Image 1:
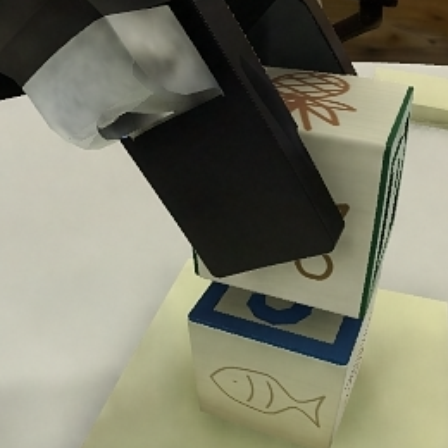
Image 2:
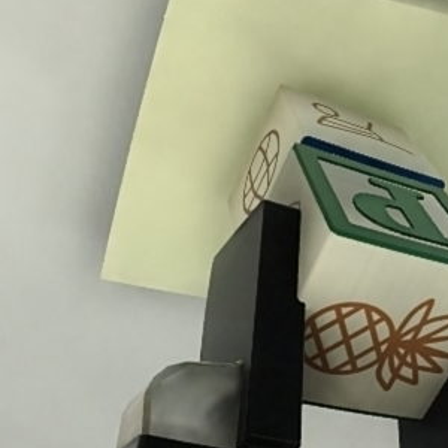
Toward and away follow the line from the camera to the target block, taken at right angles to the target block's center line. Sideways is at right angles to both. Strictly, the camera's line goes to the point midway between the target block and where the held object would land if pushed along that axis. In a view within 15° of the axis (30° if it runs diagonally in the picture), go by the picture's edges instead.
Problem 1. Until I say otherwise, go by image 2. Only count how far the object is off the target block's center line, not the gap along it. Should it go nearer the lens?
No
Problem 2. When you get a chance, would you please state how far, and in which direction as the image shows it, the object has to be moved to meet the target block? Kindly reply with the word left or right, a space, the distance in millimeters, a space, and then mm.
right 2.2 mm
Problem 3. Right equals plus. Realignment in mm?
2.2 mm
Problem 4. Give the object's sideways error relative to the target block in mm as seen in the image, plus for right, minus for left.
-2.2 mm
